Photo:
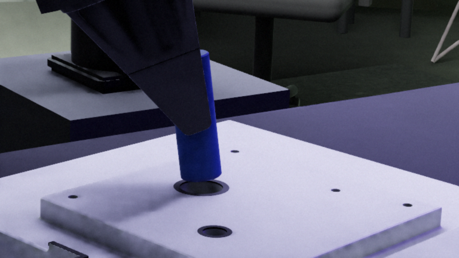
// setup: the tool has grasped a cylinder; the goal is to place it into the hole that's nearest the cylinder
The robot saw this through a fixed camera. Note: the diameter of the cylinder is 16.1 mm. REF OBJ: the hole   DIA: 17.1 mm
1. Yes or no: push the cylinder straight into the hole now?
No. Tilt the cylinder's top 8° right, pivoting on its leading end. Then guide it straight in.
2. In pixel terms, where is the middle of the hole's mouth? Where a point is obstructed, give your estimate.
[201, 186]
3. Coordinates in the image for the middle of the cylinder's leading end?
[201, 176]
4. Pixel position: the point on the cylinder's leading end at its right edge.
[221, 174]
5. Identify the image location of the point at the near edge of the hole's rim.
[201, 193]
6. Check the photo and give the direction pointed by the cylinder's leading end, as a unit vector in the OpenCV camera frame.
[0.10, 0.96, 0.27]
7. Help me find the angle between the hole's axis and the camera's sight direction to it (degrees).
71
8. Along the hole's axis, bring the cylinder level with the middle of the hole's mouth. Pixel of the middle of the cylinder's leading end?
[201, 186]
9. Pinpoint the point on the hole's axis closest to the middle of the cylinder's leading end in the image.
[201, 176]
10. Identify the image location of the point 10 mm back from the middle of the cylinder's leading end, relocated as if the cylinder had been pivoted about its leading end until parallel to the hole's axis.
[202, 151]
